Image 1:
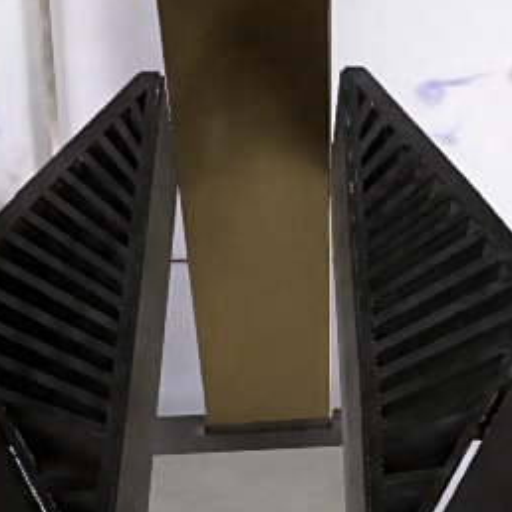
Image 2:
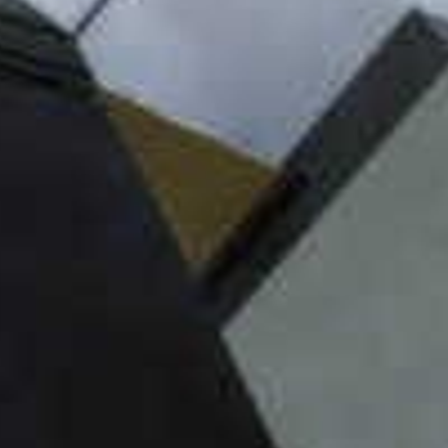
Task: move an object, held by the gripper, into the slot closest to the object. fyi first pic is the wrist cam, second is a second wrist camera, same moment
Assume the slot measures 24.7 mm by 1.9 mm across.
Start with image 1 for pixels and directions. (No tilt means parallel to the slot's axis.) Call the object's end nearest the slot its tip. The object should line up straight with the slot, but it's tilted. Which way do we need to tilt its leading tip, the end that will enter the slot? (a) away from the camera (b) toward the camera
a
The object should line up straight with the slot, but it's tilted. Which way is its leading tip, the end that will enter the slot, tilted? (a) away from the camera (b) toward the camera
b
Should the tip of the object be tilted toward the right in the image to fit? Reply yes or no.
no
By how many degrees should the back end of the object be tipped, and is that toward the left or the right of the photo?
3.9°, toward the right.
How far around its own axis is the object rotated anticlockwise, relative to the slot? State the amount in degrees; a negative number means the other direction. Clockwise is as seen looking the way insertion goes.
-1.2
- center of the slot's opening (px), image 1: (268, 426)
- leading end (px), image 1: (269, 419)
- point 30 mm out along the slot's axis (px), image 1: (271, 349)
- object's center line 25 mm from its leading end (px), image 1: (264, 327)
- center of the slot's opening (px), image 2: (240, 251)
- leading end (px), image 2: (222, 241)
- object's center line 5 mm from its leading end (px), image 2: (183, 223)
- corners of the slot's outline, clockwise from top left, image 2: (301, 166), (310, 180), (180, 333), (173, 319)
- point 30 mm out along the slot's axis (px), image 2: (24, 178)
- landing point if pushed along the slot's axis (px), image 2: (240, 247)
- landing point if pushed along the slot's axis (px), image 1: (269, 425)
